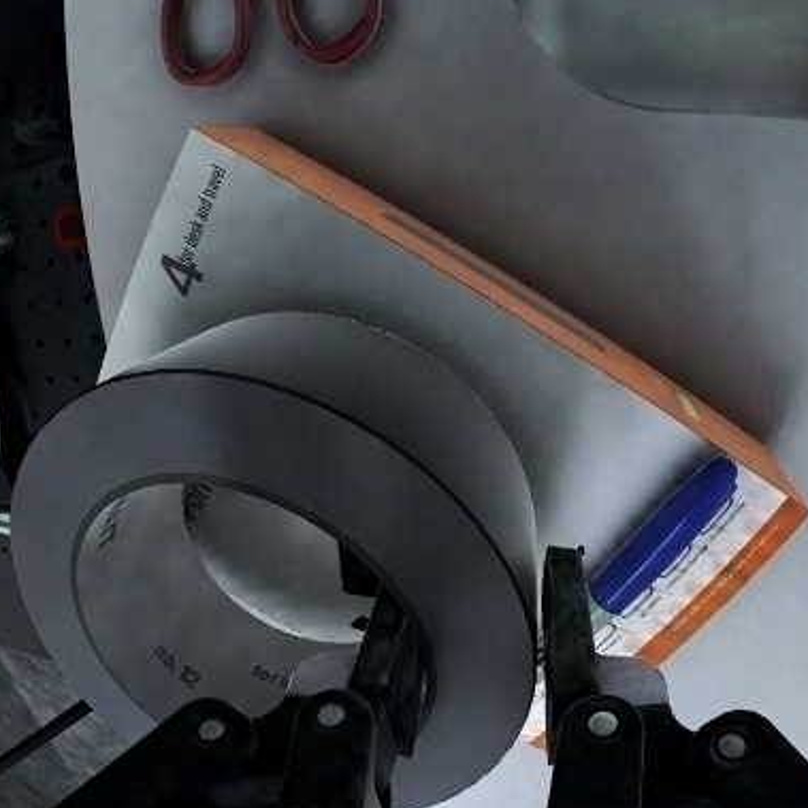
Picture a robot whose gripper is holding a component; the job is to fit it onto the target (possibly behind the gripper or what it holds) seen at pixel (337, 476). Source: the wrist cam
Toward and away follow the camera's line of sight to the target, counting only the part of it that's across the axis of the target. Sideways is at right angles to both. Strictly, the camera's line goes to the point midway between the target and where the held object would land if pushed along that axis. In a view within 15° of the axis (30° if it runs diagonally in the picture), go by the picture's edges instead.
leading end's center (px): [310, 532]
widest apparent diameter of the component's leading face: 432 px
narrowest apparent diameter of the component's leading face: 355 px
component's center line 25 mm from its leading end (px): [277, 585]
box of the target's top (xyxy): [67, 124, 714, 713]
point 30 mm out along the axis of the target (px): [303, 540]
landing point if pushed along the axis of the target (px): [322, 509]
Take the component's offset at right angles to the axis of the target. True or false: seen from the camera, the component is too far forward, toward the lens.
False
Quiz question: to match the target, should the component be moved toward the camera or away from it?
Toward it
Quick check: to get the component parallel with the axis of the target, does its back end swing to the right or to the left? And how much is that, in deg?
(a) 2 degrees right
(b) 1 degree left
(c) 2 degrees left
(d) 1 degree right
a
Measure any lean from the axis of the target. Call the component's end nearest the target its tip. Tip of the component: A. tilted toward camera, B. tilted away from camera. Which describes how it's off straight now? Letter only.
B
